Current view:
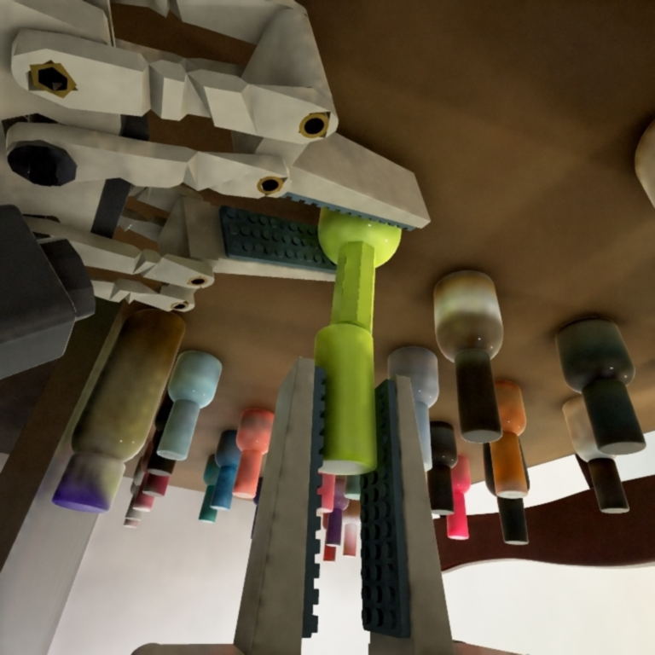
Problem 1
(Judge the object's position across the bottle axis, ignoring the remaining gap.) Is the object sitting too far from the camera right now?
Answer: No
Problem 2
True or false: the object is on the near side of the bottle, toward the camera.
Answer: True
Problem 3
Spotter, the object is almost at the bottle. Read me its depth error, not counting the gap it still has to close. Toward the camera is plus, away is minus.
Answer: +1.6 mm
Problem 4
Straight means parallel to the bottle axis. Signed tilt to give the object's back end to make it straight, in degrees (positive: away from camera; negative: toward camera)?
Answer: -3°
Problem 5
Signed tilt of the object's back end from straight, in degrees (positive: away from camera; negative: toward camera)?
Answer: +3°
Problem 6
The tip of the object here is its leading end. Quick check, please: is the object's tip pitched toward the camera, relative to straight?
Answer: Yes
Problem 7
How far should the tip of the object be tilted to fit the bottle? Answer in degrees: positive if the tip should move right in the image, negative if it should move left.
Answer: +3°
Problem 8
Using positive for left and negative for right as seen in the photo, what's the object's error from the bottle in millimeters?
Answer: +1.9 mm
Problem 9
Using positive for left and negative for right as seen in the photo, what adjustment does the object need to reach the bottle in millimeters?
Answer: -1.9 mm
